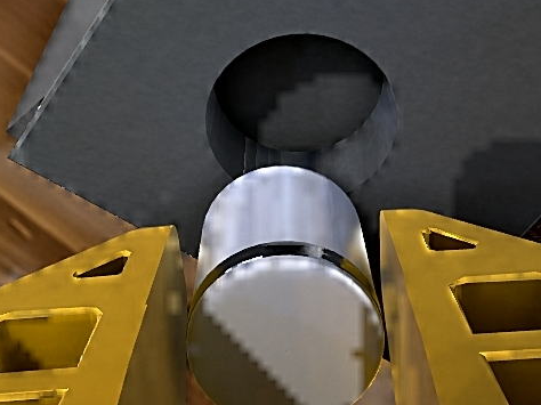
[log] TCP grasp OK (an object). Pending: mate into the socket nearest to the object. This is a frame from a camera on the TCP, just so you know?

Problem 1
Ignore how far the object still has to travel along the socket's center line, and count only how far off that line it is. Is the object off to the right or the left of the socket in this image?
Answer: The left
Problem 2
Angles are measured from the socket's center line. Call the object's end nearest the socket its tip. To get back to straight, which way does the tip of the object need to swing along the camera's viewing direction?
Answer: Toward the camera
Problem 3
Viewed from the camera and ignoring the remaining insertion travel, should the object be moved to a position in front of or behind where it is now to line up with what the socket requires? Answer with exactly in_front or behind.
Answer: in_front
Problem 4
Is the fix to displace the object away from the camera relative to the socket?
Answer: No
